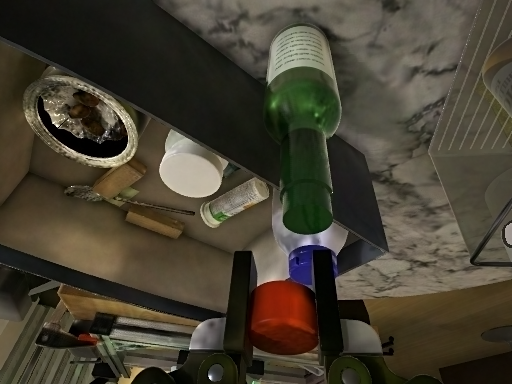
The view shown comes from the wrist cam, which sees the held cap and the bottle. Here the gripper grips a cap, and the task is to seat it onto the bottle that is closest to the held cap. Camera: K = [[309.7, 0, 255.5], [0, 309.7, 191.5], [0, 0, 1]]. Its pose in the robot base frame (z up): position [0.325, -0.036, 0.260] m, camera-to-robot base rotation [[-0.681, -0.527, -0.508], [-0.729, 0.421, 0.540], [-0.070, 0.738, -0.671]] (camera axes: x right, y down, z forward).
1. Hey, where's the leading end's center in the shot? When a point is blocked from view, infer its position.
[283, 300]
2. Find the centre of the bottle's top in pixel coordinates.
[307, 220]
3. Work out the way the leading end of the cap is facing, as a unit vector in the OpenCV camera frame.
[0.08, -0.64, 0.77]
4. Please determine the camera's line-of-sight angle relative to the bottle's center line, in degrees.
52.9°
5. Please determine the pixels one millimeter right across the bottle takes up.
2.2
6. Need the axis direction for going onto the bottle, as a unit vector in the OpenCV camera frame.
[0.07, -0.74, 0.67]
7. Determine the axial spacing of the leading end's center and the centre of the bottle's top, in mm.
37 mm
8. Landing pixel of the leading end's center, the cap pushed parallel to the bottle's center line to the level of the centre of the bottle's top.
[284, 222]
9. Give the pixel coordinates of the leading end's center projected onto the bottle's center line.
[311, 299]
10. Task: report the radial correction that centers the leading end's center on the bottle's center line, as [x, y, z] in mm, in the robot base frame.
[-5.2, -9.3, 0.0]
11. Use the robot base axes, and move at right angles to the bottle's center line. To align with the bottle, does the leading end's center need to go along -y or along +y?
-y
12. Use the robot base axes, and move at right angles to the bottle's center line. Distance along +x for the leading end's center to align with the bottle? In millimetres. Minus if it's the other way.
-5
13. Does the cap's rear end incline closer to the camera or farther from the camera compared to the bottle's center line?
Closer
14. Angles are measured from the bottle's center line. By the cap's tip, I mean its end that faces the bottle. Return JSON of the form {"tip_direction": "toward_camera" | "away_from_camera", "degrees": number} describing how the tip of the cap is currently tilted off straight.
{"tip_direction": "away_from_camera", "degrees": 8.1}
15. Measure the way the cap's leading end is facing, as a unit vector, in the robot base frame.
[-0.11, 0.09, -0.99]
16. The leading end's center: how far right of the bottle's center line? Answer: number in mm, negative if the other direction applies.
-11
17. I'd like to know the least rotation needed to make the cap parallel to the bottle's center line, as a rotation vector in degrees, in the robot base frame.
[-5, -6, 0]
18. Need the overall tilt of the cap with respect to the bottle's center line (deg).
8.1°
